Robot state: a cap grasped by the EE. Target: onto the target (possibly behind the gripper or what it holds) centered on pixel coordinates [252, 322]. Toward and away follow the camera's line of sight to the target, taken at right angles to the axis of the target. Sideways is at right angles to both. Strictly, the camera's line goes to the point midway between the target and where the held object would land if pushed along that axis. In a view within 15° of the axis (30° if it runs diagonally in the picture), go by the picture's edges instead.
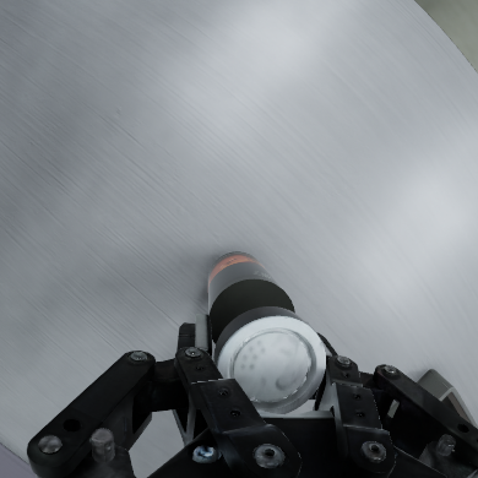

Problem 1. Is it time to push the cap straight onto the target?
Not yet. Tilt the cap's rear end 3° left, pivoting on its leading end. Move the cap 0.7 mm left and 4.5 mm to the near side. Then guide it straight on.
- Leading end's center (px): (265, 356)
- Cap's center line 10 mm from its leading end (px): (271, 367)
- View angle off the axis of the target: 22°
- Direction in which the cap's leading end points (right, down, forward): [0.01, -0.24, 0.97]
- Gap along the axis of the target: 27.2 mm
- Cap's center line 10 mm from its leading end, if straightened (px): (269, 368)
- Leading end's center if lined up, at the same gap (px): (260, 347)
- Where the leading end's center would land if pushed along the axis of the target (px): (256, 330)
